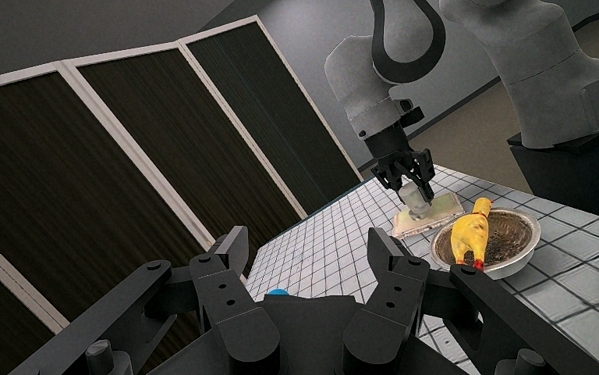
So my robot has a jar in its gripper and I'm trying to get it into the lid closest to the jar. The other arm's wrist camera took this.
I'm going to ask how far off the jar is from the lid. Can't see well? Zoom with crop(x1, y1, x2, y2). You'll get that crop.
crop(370, 140, 470, 240)
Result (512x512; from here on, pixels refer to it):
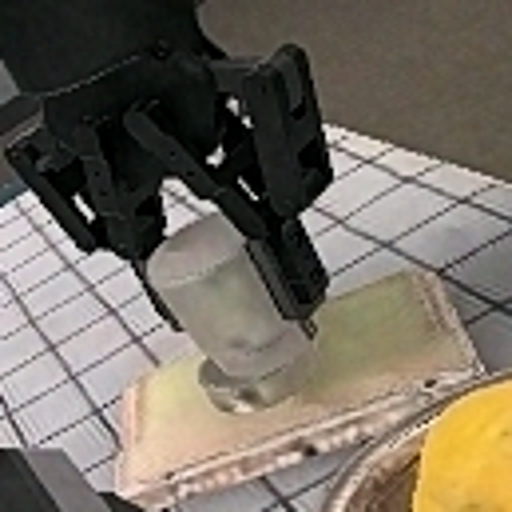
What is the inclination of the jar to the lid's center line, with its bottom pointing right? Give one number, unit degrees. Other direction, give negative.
+3
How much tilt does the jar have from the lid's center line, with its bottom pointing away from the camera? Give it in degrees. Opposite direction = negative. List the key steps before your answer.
If it were straight, the jar would be seen about 63° from end-on
It's seen about 60° from end-on
Its tail end leans 63 - 60 = 3° closer to the camera, so its bottom points farther from the camera
Answer: +3
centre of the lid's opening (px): [250, 355]
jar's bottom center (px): [267, 343]
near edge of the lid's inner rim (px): [262, 377]
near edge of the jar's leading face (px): [282, 366]
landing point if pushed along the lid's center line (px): [274, 353]
